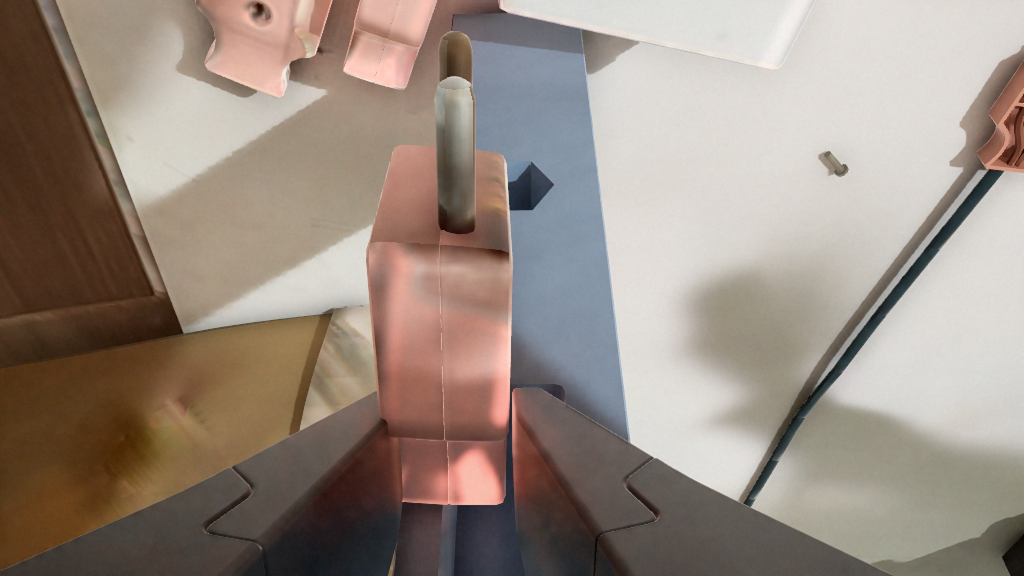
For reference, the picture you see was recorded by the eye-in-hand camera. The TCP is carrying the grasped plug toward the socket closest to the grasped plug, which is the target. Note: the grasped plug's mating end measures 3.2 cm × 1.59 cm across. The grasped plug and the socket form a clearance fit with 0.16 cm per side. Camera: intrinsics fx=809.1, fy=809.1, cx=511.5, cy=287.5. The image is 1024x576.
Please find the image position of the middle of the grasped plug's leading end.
(452, 457)

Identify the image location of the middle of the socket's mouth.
(507, 477)

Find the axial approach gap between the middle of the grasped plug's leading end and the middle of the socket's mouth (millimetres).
3.5 mm

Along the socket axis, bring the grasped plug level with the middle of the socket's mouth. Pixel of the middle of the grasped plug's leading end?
(454, 470)

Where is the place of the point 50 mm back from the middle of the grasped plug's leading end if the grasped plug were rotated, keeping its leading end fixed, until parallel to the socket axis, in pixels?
(420, 198)

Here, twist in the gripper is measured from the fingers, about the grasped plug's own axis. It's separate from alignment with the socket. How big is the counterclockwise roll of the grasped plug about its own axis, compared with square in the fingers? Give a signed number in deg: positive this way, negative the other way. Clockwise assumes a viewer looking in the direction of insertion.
0

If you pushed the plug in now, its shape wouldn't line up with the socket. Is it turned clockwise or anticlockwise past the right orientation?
It's turned anticlockwise past it.

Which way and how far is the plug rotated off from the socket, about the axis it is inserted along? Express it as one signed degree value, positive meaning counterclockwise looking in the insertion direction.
+2°

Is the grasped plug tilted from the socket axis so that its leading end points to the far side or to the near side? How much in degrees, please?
near side, 15°

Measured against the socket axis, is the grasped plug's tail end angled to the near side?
no

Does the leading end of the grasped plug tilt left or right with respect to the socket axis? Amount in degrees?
left, 4°

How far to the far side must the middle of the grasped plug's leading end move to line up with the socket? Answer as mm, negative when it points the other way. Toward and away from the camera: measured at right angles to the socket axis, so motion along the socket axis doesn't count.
-2.2

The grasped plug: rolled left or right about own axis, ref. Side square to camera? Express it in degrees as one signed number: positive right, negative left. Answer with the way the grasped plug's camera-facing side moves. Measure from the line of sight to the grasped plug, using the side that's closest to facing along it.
-2
